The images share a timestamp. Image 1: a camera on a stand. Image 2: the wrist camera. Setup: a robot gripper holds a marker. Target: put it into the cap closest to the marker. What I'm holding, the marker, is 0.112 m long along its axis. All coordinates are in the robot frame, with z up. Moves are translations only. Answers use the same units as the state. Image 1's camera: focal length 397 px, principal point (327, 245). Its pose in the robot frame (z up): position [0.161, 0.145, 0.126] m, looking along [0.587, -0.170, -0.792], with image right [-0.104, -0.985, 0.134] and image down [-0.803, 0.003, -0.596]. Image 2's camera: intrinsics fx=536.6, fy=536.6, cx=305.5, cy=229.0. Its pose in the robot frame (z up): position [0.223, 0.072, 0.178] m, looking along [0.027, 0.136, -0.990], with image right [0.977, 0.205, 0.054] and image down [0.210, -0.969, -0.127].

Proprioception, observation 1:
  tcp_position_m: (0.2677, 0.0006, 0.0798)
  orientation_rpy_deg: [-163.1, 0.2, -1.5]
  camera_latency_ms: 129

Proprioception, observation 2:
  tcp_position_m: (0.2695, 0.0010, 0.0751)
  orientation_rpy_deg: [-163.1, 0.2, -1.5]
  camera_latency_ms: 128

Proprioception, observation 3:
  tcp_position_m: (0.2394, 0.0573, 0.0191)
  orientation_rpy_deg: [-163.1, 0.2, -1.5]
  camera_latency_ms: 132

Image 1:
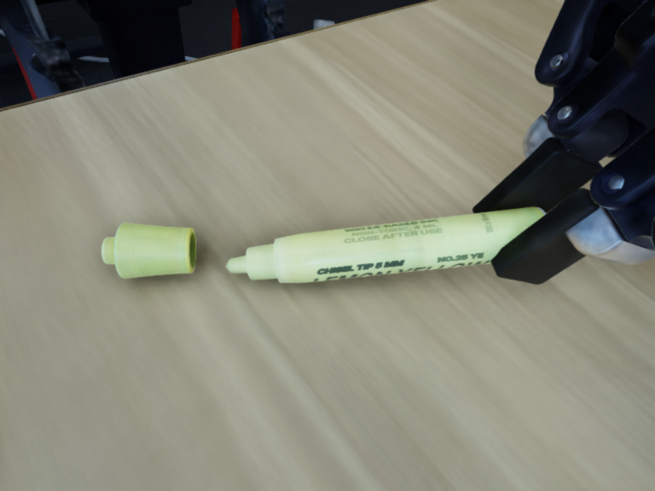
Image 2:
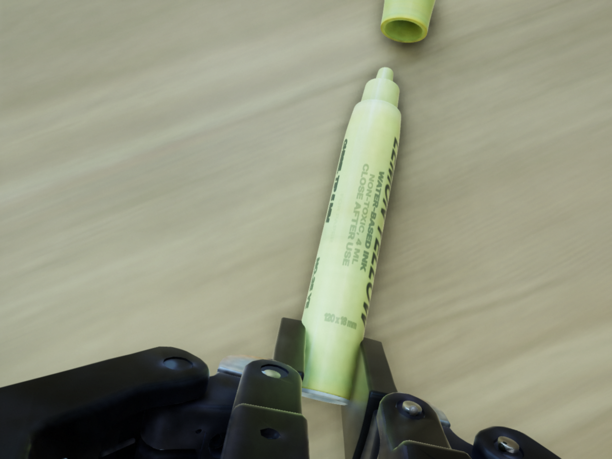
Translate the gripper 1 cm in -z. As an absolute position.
(0.2394, 0.0573, 0.0091)
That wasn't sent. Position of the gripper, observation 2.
(0.2695, 0.0010, 0.0751)
